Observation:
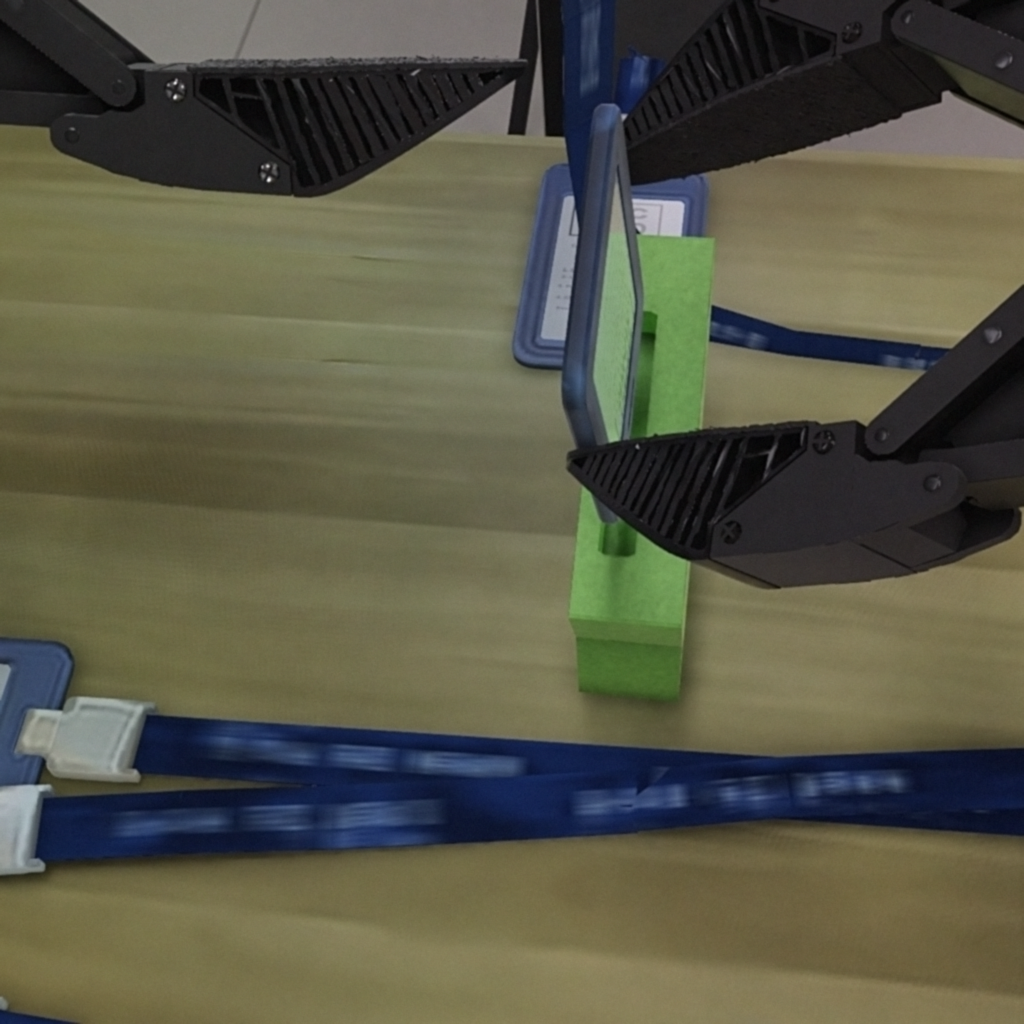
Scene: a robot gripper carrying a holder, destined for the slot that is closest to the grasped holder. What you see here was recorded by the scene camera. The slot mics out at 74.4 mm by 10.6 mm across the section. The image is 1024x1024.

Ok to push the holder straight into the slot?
Yes. It's lined up and straight, so guide it straight in.
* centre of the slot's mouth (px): (628, 430)
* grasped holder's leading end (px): (623, 411)
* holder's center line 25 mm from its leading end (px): (617, 381)
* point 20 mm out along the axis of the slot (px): (625, 408)
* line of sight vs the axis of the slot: 18 degrees
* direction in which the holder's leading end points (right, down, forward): [0.14, 0.25, 0.96]
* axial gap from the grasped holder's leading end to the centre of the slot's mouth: 16 mm
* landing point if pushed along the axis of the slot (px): (625, 429)
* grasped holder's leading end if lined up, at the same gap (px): (626, 412)
